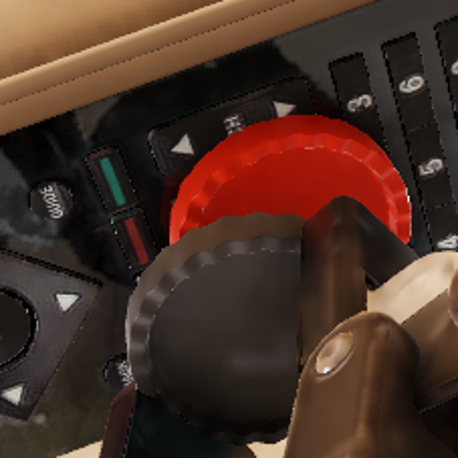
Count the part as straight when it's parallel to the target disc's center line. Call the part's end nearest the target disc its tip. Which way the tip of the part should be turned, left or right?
It should be turned to the left.

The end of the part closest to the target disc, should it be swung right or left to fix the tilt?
It should be swung left.

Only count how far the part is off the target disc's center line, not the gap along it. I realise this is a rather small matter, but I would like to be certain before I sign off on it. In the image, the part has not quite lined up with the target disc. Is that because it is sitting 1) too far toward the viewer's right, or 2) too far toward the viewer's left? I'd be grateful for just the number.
2

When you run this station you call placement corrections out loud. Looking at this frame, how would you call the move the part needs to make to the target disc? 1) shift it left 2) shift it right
2

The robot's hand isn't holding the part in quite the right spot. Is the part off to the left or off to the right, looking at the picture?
It's off to the left.
